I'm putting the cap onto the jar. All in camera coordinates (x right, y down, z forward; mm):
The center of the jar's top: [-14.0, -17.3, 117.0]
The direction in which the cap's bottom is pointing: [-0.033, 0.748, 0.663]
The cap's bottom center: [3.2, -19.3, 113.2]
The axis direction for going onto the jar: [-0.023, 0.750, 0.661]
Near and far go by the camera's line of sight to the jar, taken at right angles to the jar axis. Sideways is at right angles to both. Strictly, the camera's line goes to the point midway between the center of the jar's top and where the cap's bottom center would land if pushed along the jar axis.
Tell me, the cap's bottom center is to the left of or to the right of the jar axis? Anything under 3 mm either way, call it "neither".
Right
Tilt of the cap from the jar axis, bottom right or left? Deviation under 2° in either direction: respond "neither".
neither
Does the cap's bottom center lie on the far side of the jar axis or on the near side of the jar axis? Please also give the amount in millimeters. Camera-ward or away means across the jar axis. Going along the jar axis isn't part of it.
Near side, 2.3 mm
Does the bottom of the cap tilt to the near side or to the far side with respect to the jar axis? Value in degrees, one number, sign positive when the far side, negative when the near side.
0
